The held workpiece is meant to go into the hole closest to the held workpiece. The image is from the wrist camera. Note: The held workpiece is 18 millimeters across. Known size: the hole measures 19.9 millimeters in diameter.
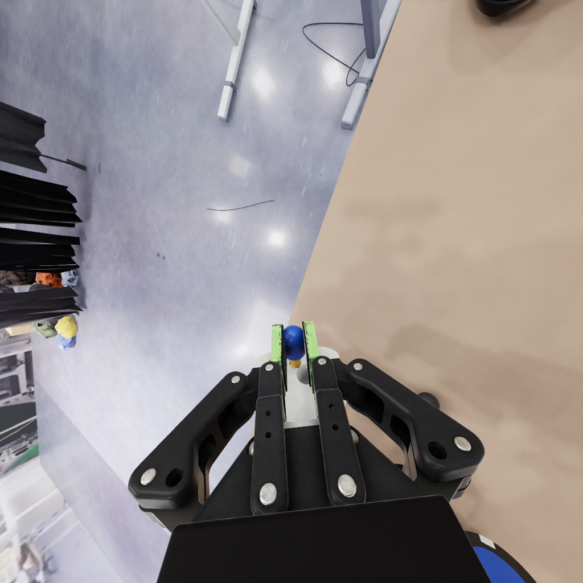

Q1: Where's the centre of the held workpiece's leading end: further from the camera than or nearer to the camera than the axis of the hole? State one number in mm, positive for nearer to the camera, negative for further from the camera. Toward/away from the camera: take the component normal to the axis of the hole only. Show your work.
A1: Leading end at [295, 364], hole at [307, 373]
Gap along the axis ≈ 19.2 mm
Pushed straight in, it lands at [295, 376]
Its miss has a component of 2.6 px nearer to the camera
Scale that way ≈ 1.02 px/mm
Offset = 2.6 / 1.02 = 2.5 mm
=> 2.5
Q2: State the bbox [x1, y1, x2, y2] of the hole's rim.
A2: [296, 364, 318, 384]
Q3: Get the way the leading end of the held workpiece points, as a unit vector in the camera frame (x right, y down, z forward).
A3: [0.05, 0.79, 0.61]
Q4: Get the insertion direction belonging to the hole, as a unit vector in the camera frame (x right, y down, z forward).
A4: [0.04, 0.79, 0.62]
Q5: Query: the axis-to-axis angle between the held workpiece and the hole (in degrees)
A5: 1
